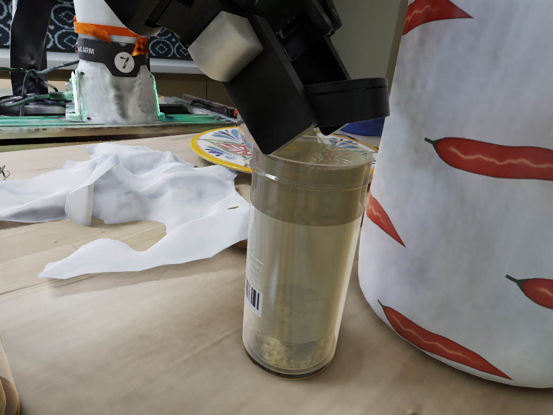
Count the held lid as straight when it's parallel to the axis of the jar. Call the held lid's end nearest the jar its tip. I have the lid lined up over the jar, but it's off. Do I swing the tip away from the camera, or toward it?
Away from the camera.
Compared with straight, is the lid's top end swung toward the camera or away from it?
The top end is swung away from the camera.
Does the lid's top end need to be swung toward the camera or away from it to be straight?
The top end needs to be swung toward the camera.
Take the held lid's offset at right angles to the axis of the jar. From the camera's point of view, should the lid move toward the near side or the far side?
Toward the near side.
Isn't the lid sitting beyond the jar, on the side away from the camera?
Yes
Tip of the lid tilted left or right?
Right
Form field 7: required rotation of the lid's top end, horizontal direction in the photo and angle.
Right, 13°
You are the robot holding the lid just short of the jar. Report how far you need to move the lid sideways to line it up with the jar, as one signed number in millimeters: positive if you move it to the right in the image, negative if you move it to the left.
-1.8 mm
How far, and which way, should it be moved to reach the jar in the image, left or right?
1.8 mm left
